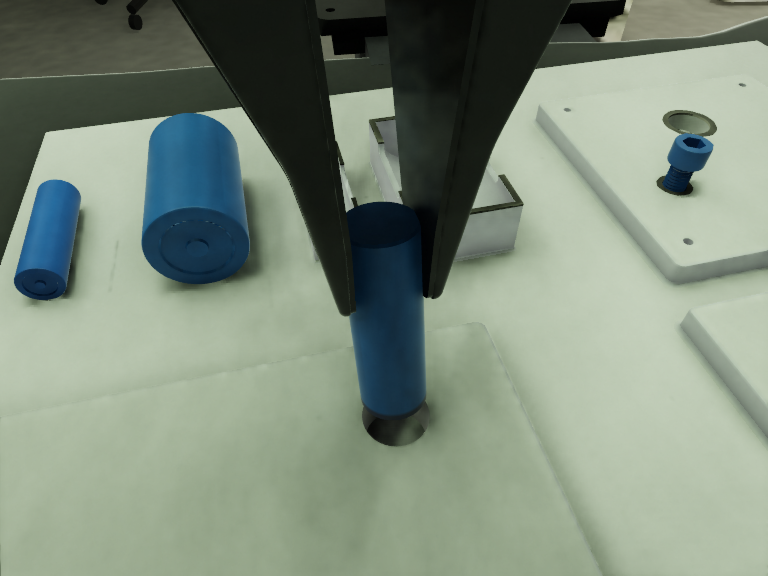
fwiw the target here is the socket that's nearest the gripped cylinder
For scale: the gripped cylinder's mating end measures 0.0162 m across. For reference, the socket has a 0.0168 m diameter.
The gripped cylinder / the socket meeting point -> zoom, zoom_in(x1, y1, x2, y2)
zoom_in(200, 140, 580, 520)
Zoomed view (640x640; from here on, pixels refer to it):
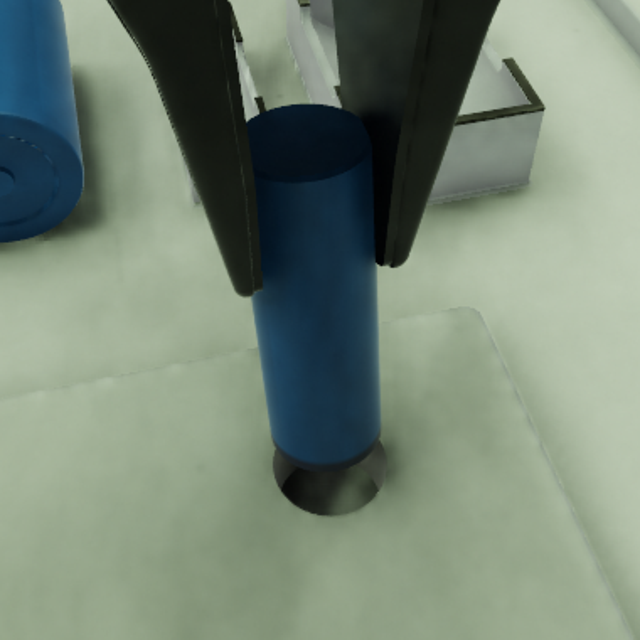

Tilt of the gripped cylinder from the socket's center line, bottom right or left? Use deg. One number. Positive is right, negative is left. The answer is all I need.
3

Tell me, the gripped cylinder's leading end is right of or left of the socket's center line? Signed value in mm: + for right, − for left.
-0.6

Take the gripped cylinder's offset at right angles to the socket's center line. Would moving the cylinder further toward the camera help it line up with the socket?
Yes

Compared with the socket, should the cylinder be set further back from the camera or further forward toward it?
Further forward

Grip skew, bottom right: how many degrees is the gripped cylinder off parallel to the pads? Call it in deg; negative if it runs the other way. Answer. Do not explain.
0

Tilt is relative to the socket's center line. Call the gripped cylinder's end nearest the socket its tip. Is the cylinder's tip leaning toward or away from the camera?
It's leaning toward the camera.

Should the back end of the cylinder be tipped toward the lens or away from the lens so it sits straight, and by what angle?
Toward the lens, 8°

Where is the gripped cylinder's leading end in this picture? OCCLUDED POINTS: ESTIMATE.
(326, 429)

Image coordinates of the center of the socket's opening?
(329, 462)

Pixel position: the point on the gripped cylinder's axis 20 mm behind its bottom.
(318, 330)

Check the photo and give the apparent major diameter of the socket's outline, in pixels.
113

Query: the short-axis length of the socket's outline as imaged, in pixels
99

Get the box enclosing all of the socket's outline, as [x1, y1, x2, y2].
[273, 414, 386, 513]

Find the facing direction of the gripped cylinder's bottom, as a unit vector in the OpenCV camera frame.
[0.06, 0.78, 0.63]

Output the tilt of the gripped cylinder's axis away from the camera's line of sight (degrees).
40

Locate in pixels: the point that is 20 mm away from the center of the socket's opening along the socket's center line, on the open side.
(330, 386)

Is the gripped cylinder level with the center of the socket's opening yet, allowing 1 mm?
no

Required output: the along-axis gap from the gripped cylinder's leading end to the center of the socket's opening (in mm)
6.2

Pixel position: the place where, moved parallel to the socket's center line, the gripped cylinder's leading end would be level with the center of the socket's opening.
(326, 450)

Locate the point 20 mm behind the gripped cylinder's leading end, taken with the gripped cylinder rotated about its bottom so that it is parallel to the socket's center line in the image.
(326, 347)

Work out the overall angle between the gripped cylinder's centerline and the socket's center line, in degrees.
9
